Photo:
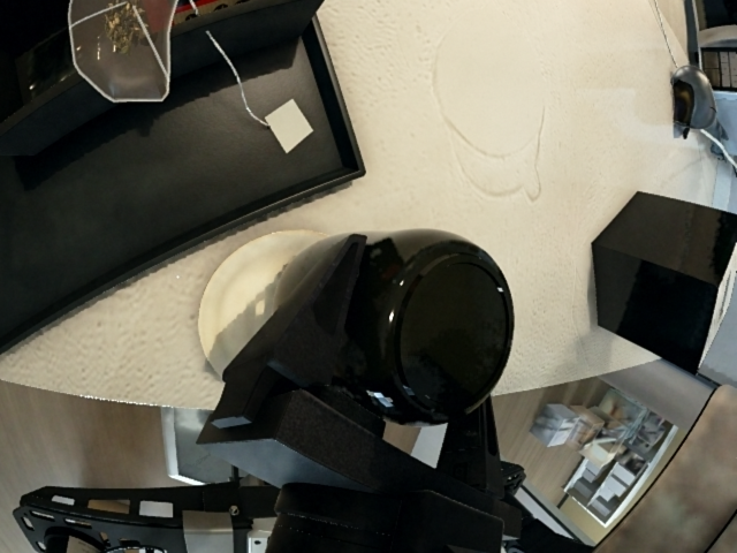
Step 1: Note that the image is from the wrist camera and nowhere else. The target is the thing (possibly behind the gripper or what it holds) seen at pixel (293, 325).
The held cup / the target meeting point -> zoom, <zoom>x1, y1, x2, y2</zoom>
<zoom>80, 60, 530, 510</zoom>
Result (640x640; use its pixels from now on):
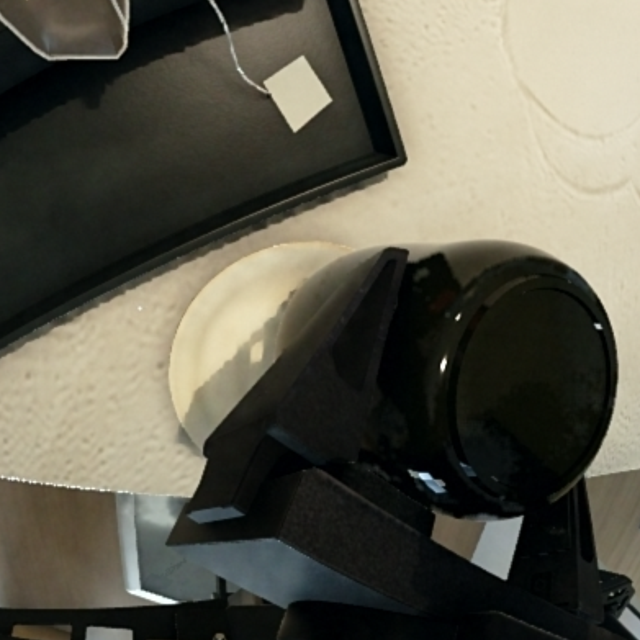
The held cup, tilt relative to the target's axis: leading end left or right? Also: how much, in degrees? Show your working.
Leading end at (380, 359)
50 mm back along its center line: (451, 373)
If it were straight, that would be at (434, 420)
The difference has a component of 19.6 px right
At about 2.92 px/mm, that's 19.6 / 2.92 = 6.7 mm
Its back end leans asin(6.7 / 50) = 8° that way, so its leading end points left
=> 8 degrees left
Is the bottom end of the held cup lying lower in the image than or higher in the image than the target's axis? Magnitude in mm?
11.0 mm higher
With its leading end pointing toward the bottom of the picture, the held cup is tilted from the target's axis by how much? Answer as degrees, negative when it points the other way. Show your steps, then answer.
Leading end at (380, 359)
50 mm back along its center line: (451, 373)
If it were straight, that would be at (434, 420)
The difference has a component of 39.4 px toward the top of the picture
At about 2.76 px/mm, that's 39.4 / 2.76 = 14.3 mm
Its back end leans asin(14.3 / 50) = 17° that way, so its leading end points toward the bottom of the picture
=> 17
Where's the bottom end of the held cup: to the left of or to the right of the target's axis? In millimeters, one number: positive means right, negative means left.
28.2
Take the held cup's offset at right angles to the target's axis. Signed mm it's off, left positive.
-28.2 mm
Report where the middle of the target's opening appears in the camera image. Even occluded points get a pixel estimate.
(304, 376)
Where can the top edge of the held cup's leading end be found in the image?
(363, 250)
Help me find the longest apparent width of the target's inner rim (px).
247
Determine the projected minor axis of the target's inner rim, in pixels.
222
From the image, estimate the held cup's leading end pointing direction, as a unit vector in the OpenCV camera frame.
[-0.50, 0.00, 0.87]
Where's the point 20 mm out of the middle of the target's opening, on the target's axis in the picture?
(315, 398)
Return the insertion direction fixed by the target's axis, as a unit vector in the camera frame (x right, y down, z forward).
[-0.39, -0.30, 0.87]
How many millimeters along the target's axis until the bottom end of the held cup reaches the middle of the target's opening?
17.9 mm
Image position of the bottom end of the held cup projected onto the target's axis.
(314, 395)
